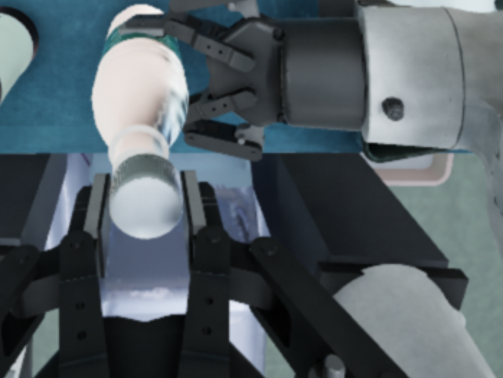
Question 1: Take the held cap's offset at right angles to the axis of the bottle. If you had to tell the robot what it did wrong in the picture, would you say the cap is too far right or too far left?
I'd say it's too far right.
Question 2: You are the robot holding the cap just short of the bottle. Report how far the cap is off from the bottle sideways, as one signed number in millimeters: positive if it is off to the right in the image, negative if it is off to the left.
+4 mm
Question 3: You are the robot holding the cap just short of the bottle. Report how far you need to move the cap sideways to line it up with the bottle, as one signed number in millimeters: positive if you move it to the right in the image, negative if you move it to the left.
-4 mm
